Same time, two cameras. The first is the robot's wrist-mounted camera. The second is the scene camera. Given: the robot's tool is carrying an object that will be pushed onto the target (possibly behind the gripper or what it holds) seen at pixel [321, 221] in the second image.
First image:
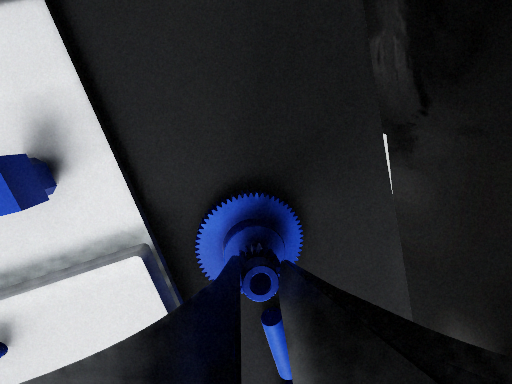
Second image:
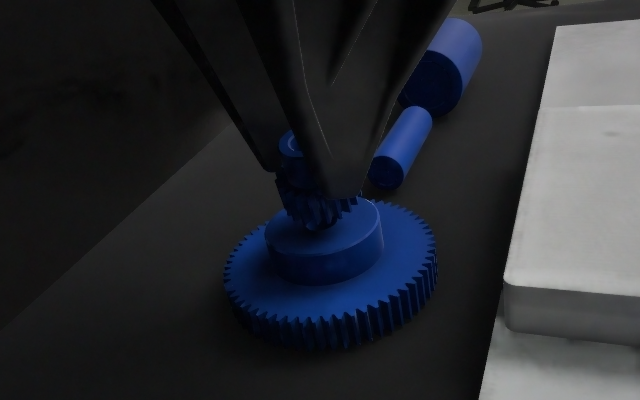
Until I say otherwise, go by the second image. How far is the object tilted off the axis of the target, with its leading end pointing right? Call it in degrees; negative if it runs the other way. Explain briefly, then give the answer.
Leading end at x=322, y=197
10 mm back along its center line: x=314, y=170
If it were straight, that would be at x=316, y=165
The difference has a component of 2.5 px left
At about 3.68 px/mm, that's 2.5 / 3.68 = 0.7 mm
Its tail end leans asin(0.7 / 10) = 4° that way, so its leading end points right
Final answer: 4
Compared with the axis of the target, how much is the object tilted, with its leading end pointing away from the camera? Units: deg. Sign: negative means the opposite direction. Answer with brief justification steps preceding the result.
If it were straight, the object would be seen about 62° from end-on
It's seen about 51° from end-on
Its tail end leans 62 - 51 = 11° towards the camera, so its leading end points away from the camera
Final answer: 11
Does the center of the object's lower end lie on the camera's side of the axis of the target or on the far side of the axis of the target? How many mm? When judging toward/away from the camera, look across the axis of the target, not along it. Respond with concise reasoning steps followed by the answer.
The second image: leading end at x=322, y=197, target at x=321, y=221
The first image: leading end at x=255, y=265, target at x=255, y=255
Let g be the gap along the axis, d the offset away from the second image's camera, and s the offset to the right in the second image
s ≈ 1.9 mm
In the second image it looks 6.5 mm out along the axis: 0.87 g + 0.5 d = 6.5
In the first image it looks 4.6 mm out along the axis: 0.52 g + 0.78 d + 0.35 s = 4.6
Solving: g = 7.4 mm, d = 0.1 mm
Final answer: far side, 0.1 mm
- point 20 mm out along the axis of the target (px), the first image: x=264, y=277
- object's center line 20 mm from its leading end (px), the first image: x=260, y=283
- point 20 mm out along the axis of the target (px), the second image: x=307, y=158
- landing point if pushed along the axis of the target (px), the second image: x=327, y=220
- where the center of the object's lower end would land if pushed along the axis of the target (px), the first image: x=253, y=257
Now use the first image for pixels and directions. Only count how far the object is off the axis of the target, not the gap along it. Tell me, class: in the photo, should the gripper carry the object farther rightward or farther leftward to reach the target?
It should carry it farther rightward.
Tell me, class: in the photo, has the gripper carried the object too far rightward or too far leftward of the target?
It has carried it too far leftward.
